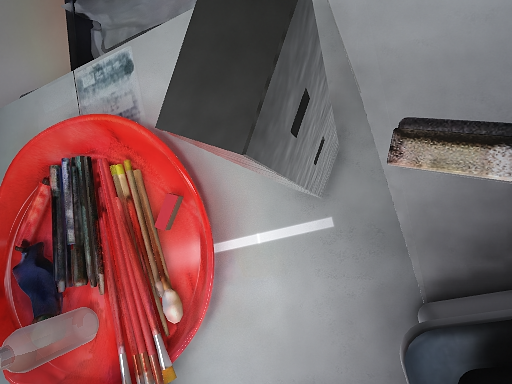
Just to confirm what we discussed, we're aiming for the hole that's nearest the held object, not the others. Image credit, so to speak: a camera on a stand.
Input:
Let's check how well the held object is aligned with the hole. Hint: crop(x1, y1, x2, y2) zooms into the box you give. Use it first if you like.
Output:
crop(202, 0, 512, 310)
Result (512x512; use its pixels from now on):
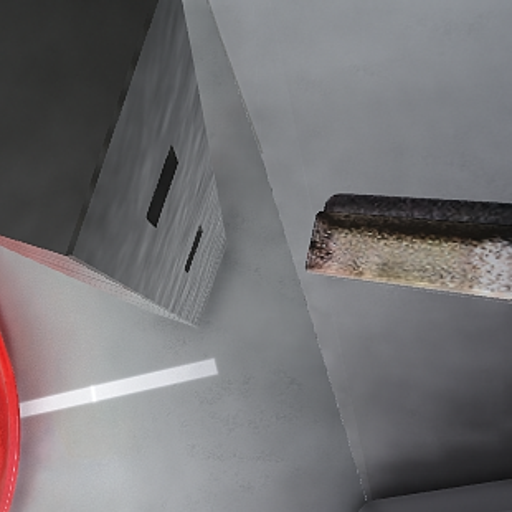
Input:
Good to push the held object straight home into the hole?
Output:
No. Swing the held object's back end 9 degrees toward the bottom of the picture and 7 degrees further from the camera, pivoting on its leading end. Move the held object 1.9 mm toward the top of the picture and 0.9 mm nearer to the camera. Then push it straight in.
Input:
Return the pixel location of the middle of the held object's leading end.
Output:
[313, 236]
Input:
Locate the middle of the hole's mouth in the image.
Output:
[162, 188]
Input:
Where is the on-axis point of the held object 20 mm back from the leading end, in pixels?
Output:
[450, 250]
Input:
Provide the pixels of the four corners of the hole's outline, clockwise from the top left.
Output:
[171, 142], [178, 162], [155, 230], [145, 217]
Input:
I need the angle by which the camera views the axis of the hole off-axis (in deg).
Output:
75 degrees
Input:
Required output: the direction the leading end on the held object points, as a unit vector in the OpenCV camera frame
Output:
[-0.87, -0.19, 0.46]
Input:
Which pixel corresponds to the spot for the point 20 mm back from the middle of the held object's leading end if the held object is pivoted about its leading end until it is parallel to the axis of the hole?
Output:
[440, 268]
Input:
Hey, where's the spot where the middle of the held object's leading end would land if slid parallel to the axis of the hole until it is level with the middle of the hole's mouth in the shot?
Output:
[161, 198]
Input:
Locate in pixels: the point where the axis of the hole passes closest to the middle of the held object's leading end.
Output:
[317, 226]
